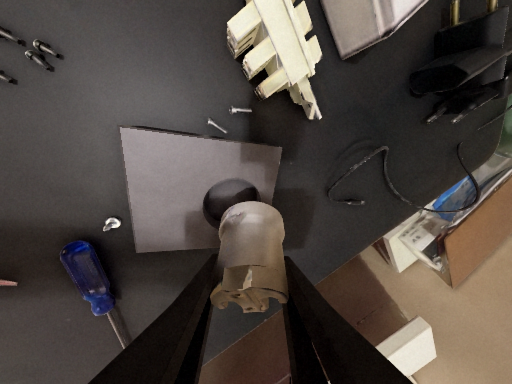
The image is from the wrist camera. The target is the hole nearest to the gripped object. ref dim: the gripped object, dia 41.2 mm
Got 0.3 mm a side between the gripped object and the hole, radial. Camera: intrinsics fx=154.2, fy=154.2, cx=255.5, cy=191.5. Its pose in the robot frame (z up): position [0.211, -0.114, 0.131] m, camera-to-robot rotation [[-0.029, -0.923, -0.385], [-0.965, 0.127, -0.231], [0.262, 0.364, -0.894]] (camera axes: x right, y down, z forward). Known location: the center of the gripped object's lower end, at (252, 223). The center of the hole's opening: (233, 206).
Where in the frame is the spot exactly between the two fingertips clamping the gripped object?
(250, 262)

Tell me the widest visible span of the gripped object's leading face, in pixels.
61

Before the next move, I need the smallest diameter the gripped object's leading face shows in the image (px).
41

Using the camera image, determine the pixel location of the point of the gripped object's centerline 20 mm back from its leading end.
(251, 251)

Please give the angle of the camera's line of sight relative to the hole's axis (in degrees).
27.9

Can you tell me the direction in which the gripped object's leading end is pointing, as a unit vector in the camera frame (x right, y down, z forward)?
[0.00, -0.62, 0.78]

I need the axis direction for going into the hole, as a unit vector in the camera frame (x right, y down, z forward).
[-0.26, -0.36, 0.89]

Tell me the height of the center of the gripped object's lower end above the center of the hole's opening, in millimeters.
12.8

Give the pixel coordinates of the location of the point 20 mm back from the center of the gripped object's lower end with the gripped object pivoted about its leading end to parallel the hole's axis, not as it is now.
(260, 243)

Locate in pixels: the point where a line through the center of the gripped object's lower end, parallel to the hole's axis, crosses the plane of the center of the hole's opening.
(247, 213)

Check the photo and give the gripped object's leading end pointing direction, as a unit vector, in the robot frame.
[0.27, -0.26, -0.93]

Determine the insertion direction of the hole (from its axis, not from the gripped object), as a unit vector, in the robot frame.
[0.00, 0.00, -1.00]

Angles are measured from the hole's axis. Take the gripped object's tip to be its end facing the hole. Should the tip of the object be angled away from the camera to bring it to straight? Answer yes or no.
yes

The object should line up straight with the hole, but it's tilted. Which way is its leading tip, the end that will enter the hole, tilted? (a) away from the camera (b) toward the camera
b

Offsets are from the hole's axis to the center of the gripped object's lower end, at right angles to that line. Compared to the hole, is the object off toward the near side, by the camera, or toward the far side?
Toward the far side, 9.9 mm.

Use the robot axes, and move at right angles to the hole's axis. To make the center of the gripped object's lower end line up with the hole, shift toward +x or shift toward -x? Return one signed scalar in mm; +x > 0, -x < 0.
7.7

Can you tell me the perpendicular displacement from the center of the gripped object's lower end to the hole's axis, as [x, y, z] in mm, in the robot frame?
[7.7, 10.1, 0.0]

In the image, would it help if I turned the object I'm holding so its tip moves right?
No

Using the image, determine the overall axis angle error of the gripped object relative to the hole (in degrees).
22.1
